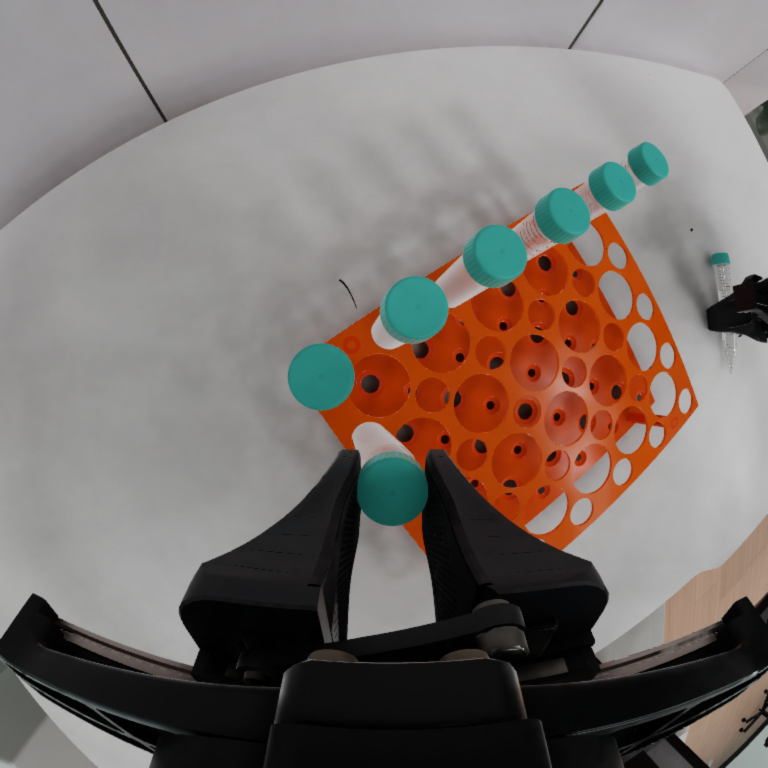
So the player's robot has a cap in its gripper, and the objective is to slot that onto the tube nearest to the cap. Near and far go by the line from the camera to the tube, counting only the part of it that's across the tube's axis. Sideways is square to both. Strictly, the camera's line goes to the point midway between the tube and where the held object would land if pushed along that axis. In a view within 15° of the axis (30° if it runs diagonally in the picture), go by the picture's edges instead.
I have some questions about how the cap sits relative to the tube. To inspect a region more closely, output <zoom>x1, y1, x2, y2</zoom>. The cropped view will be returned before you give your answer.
<zoom>350, 420, 490, 560</zoom>
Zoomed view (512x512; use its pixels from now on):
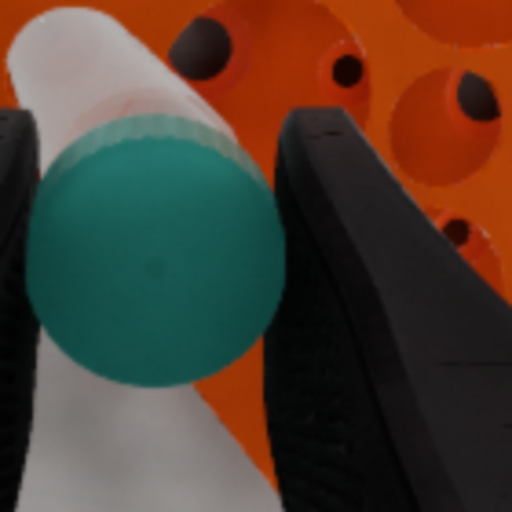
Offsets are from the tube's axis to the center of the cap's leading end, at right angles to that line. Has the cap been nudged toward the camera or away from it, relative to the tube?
Away from it
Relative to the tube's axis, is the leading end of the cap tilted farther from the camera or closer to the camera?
Farther
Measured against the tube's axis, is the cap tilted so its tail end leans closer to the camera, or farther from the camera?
Closer
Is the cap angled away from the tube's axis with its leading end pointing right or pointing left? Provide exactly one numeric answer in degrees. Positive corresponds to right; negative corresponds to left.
+5
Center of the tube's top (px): (149, 185)
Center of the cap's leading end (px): (153, 237)
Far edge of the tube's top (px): (193, 268)
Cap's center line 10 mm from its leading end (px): (155, 266)
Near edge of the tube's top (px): (103, 98)
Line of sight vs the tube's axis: 16°
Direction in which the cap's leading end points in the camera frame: [0.00, 0.04, 1.00]
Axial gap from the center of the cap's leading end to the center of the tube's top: 2.4 mm
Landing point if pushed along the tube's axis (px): (149, 230)
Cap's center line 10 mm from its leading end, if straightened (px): (171, 273)
